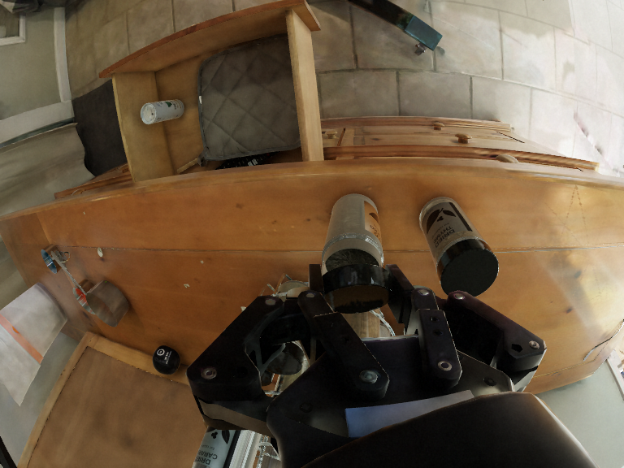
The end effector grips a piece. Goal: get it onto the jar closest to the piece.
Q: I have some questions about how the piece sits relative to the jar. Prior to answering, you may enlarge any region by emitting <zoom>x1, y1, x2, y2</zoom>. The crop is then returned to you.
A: <zoom>300, 230, 440, 370</zoom>
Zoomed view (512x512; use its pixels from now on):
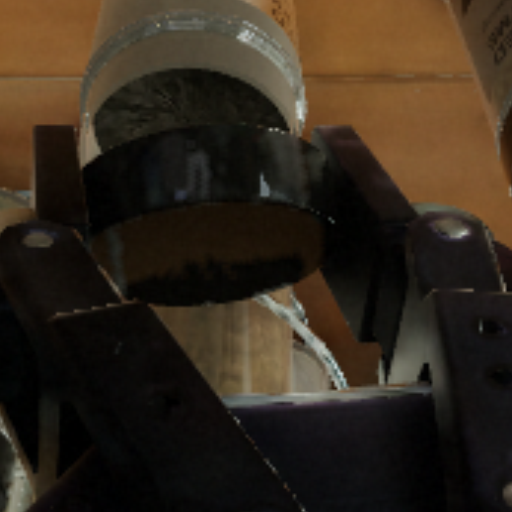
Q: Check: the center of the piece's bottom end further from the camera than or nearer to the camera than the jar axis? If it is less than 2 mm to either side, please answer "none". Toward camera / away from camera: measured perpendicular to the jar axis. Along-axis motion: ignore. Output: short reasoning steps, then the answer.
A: Leading end at [200, 191], jar at [189, 156]
Gap along the axis ≈ 12.4 mm
Pushed straight on, it lands at [202, 145]
Its miss has a component of 11.5 px nearer to the camera
Scale that way ≈ 4.47 px/mm
Offset = 11.5 / 4.47 = 2.6 mm
Answer: Nearer
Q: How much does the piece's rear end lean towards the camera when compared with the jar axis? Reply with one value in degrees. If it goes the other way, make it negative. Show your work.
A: Leading end at [200, 191]
10 mm back along its center line: [205, 245]
If it were straight, that would be at [198, 231]
The difference has a component of 17.8 px further from the camera
At about 4.58 px/mm, that's 17.8 / 4.58 = 3.9 mm
Its rear end leans asin(3.9 / 10) = 23° that way, so its leading end points nearer to the camera
Answer: -23
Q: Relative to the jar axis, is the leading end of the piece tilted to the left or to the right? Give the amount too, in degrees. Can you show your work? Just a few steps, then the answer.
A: Leading end at [200, 191]
10 mm back along its center line: [205, 245]
If it were straight, that would be at [198, 231]
The difference has a component of 8.2 px to the right
At about 6.21 px/mm, that's 8.2 / 6.21 = 1.3 mm
Its rear end leans asin(1.3 / 10) = 7° that way, so its leading end points to the left
Answer: Left, 7°
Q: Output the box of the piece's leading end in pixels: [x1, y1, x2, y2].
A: [68, 122, 330, 244]
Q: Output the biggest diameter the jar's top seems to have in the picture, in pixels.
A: 222 px
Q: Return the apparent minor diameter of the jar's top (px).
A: 176 px
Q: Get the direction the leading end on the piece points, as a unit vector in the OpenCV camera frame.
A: [0.00, -0.80, 0.61]
